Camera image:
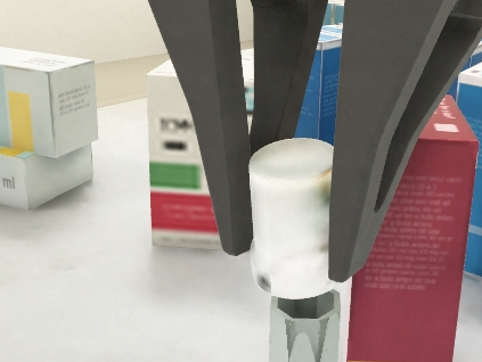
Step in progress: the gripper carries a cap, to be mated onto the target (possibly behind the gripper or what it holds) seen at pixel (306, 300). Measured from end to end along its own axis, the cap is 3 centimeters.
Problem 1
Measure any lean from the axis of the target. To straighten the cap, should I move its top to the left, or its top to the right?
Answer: Top to the right
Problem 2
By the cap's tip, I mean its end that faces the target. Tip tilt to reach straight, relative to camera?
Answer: 10° toward the camera.
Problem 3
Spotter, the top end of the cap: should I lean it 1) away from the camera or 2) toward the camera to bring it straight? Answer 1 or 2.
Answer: 1
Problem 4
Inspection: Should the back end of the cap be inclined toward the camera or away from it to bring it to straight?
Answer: The back end should be inclined 10° away from the camera.
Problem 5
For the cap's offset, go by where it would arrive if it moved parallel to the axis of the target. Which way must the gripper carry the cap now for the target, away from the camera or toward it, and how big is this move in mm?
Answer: Away from the camera, 2.6 mm.
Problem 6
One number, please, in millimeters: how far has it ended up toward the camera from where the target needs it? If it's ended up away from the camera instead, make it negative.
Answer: +2.6 mm
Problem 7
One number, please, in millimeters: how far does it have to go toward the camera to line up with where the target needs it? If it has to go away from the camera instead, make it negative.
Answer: -2.6 mm
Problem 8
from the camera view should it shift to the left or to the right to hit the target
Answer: to the right
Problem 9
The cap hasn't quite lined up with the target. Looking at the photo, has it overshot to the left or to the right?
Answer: It has overshot to the left.
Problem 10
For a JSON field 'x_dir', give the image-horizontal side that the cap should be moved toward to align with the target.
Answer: right
